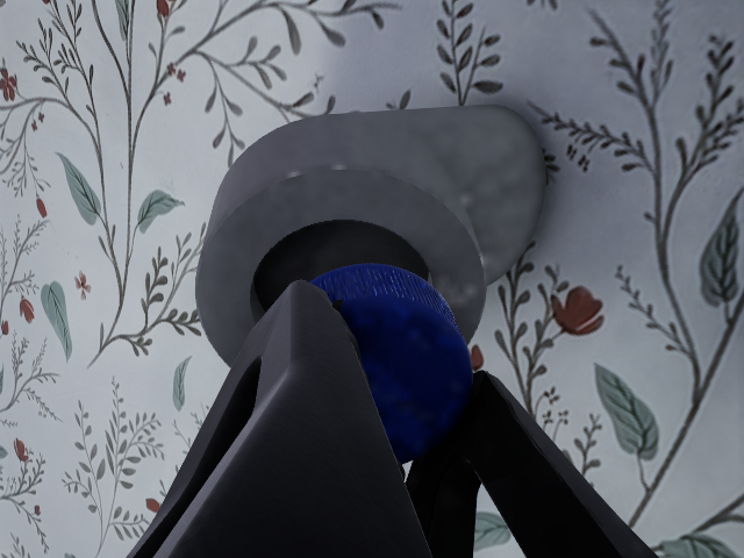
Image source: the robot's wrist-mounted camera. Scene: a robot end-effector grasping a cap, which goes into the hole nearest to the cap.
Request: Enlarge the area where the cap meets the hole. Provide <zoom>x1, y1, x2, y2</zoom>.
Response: <zoom>130, 80, 510, 460</zoom>
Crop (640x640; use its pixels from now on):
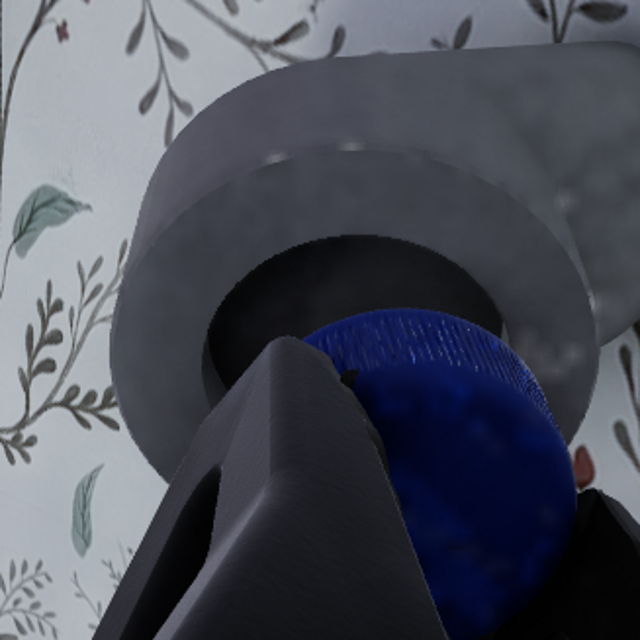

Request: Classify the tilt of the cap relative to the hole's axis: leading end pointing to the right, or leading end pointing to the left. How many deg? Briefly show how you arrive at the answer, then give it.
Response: Leading end at x=394, y=455
10 mm back along its center line: x=410, y=510
If it were straight, that would be at x=399, y=524
The difference has a component of 11.7 px to the right
At about 11.41 px/mm, that's 11.7 / 11.41 = 1.0 mm
Its back end leans asin(1.0 / 10) = 6° that way, so its leading end points to the left
Answer: left, 6°

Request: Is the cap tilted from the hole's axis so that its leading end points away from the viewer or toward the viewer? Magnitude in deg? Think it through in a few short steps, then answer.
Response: If it were straight, the cap would be seen about 37° from end-on
It's seen about 30° from end-on
Its back end leans 37 - 30 = 7° toward the viewer, so its leading end points away from the viewer
Answer: away, 7°

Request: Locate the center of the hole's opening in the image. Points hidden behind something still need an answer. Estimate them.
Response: x=357, y=371

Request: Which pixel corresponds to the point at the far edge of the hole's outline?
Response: x=365, y=492

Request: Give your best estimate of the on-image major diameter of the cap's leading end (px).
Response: 320 px

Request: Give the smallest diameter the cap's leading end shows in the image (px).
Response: 277 px

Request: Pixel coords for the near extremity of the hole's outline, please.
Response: x=348, y=235

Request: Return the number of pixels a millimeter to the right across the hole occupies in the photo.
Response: 9.6

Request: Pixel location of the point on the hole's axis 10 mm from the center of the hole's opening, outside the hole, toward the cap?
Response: x=359, y=428

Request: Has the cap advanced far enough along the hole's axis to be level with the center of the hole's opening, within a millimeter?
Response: no

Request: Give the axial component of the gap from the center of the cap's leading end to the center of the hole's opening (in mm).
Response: 14.8 mm

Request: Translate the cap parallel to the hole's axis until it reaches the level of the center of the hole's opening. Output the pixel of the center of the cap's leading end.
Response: x=387, y=368
